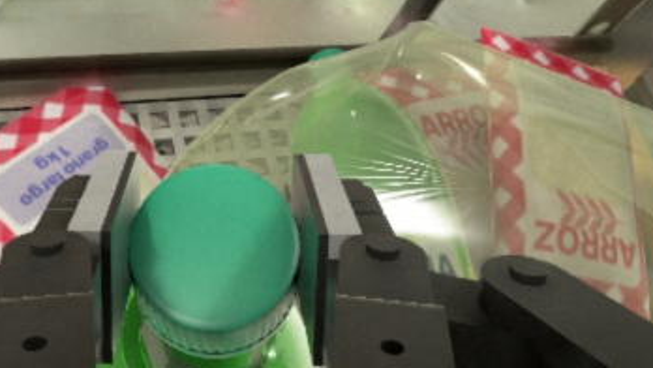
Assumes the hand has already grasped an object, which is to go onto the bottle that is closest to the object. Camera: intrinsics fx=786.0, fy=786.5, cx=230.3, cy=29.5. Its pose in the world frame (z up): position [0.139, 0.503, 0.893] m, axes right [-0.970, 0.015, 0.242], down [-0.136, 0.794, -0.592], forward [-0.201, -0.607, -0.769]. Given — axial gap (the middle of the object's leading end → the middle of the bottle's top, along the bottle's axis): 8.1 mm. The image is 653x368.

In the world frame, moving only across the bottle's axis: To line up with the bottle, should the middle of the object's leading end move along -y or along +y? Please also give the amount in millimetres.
5.3 mm +y
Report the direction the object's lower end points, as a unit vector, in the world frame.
[-0.25, -0.04, -0.97]
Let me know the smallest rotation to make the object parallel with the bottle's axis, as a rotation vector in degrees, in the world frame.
[2, -14, 0]
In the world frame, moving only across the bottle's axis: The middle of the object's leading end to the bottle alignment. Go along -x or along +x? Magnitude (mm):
2.1 mm -x
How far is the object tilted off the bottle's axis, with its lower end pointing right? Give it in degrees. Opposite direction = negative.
+14
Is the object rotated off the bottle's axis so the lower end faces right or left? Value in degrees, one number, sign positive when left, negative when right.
-14
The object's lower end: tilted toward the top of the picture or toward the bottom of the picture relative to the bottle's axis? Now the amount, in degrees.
3 deg up
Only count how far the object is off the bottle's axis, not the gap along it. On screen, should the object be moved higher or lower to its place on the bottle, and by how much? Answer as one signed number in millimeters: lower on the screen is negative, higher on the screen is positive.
-5.2 mm
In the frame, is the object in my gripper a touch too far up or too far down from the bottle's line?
up
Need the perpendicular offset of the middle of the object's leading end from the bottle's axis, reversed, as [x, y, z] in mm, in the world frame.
[-2.1, 5.3, 0.0]
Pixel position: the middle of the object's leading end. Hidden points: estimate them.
(216, 271)
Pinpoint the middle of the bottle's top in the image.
(217, 313)
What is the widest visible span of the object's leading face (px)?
166
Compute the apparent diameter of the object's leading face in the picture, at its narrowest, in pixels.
163
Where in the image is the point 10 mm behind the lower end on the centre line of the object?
(215, 253)
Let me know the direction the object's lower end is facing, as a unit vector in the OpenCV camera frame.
[0.01, 0.57, 0.82]
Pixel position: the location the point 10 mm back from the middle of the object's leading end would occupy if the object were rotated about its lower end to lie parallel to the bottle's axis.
(228, 251)
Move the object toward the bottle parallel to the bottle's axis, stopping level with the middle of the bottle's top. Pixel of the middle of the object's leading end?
(206, 285)
